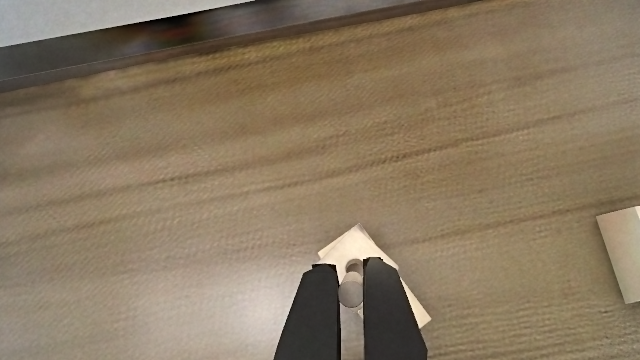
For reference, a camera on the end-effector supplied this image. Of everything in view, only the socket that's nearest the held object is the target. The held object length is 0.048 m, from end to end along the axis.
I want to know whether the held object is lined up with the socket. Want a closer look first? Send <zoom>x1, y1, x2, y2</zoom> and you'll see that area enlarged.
<zoom>310, 250, 410, 350</zoom>
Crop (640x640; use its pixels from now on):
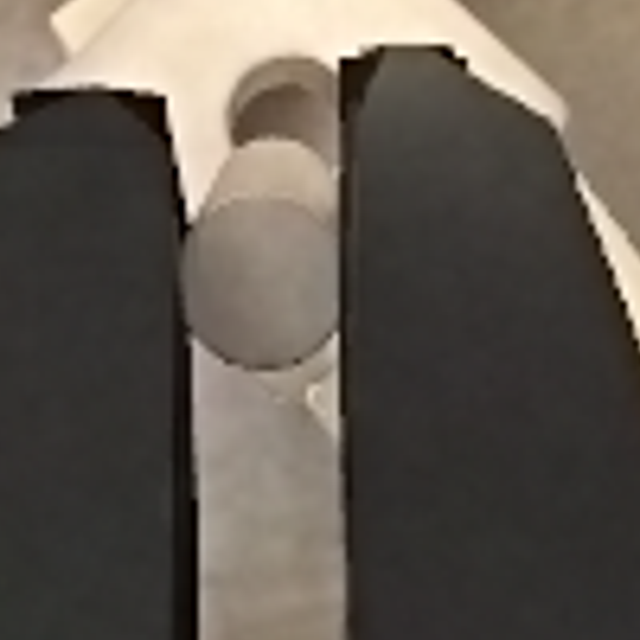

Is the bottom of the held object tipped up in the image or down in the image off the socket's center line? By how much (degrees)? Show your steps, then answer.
Bottom at (274, 204)
30 mm back along its center line: (267, 247)
If it were straight, that would be at (281, 165)
The difference has a component of 81.1 px down in the image
At about 17.14 px/mm, that's 81.1 / 17.14 = 4.7 mm
Its top leans asin(4.7 / 30) = 9° that way, so its bottom points up in the image
Final answer: 9 deg up

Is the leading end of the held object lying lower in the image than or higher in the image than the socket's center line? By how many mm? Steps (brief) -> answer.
Bottom at (274, 204), socket at (292, 119)
Gap along the axis ≈ 4.6 mm
Pushed straight in, it lands at (273, 209)
Its miss has a component of 89.2 px down in the image
Scale that way ≈ 13.93 px/mm
Offset = 89.2 / 13.93 = 6.4 mm
Final answer: 6.4 mm lower

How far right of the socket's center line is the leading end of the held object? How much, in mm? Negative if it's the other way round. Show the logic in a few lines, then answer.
Bottom at (274, 204), socket at (292, 119)
Gap along the axis ≈ 4.6 mm
Pushed straight in, it lands at (273, 209)
Its miss has a component of 20.9 px left
Scale that way ≈ 13.63 px/mm
Offset = 20.9 / 13.63 = 1.5 mm
Final answer: -1.5
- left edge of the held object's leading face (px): (209, 204)
